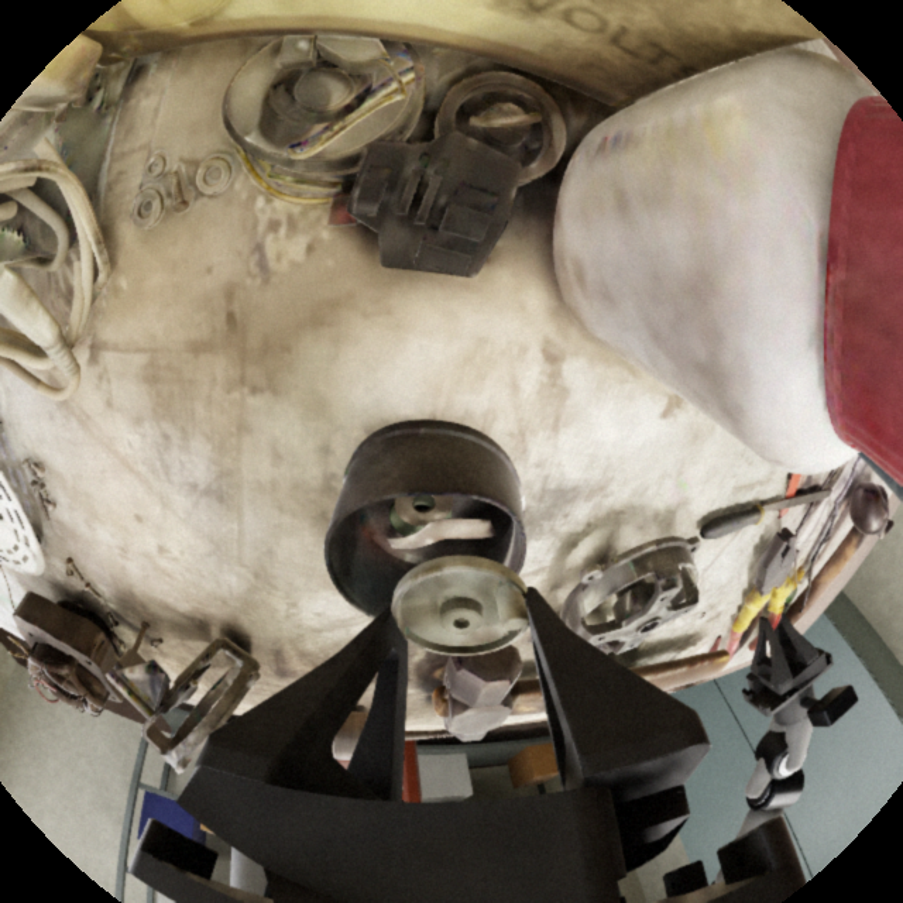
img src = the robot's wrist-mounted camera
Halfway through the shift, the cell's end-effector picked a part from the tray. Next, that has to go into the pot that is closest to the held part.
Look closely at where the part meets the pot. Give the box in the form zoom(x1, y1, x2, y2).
zoom(240, 390, 610, 760)
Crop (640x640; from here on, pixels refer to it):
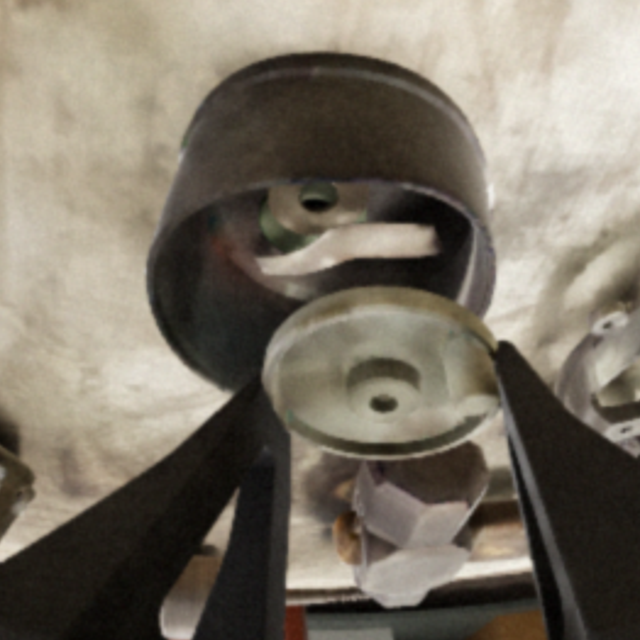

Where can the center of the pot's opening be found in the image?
(322, 317)

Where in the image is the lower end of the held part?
(383, 372)

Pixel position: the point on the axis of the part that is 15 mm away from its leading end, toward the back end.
(381, 435)

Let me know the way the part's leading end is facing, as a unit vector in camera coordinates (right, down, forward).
[0.04, -0.43, 0.90]

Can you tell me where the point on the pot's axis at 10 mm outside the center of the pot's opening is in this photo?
(326, 354)

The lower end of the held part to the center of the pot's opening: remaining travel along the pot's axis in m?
0.0161 m

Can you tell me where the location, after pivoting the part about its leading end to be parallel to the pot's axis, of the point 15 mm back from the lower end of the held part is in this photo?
(396, 438)

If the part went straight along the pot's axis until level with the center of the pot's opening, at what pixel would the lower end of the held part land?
(370, 310)

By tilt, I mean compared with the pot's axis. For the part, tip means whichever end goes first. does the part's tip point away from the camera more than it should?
yes

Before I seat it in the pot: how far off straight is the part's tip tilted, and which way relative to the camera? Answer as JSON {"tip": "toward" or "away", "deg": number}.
{"tip": "away", "deg": 5}

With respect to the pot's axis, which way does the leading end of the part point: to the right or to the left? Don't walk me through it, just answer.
right

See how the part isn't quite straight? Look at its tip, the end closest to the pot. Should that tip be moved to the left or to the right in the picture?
Left

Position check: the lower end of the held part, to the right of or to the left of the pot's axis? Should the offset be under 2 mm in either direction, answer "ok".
right

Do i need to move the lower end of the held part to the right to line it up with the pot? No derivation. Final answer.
no
